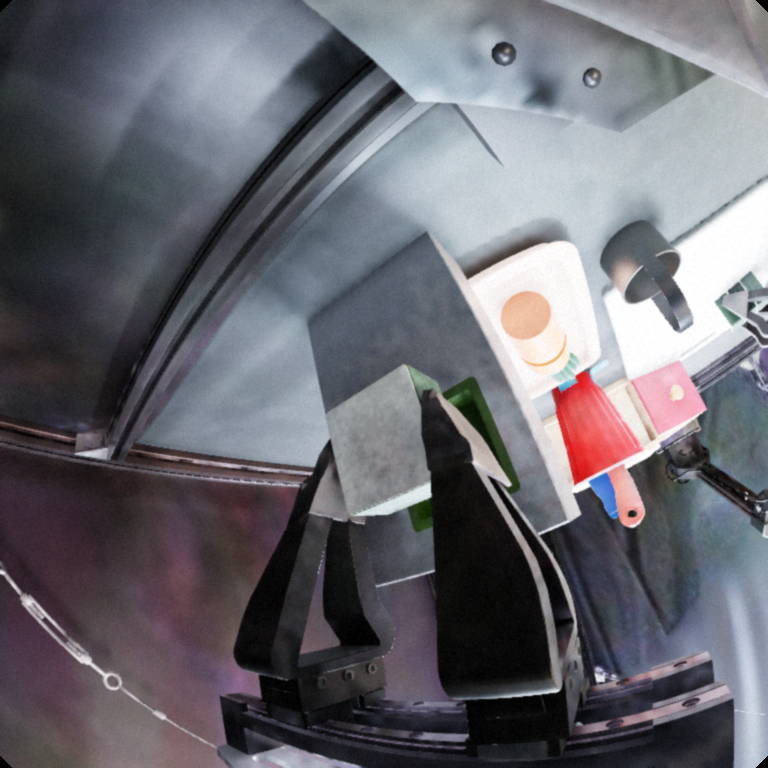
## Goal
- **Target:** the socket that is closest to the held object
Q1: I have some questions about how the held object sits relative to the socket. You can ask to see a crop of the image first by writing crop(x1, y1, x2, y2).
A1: crop(340, 370, 580, 610)
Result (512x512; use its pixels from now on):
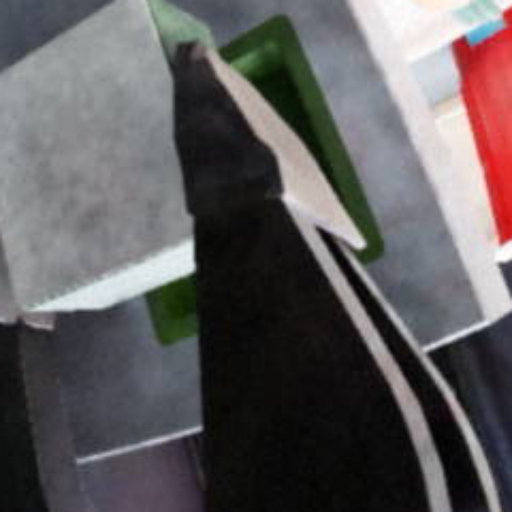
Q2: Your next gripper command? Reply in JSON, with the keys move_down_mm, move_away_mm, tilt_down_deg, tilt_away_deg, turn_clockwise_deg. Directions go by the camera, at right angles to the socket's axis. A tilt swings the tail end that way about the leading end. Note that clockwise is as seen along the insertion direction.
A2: {"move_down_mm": -0.3, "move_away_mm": -6.9, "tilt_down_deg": 0, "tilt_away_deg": 0, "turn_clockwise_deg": -1}
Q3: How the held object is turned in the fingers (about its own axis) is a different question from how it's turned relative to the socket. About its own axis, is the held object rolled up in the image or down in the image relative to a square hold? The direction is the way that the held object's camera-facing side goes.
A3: Up
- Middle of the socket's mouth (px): [224, 182]
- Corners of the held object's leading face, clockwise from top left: [46, 115], [208, 21], [287, 232], [98, 311]
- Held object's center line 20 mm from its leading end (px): [81, 152]
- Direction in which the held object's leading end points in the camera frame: [0.59, 0.26, 0.77]
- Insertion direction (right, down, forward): [0.59, 0.26, 0.77]
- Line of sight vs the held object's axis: 32°
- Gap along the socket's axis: 13 mm
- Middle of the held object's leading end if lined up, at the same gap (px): [189, 175]
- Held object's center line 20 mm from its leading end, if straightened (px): [81, 152]
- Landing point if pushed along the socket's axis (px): [190, 177]
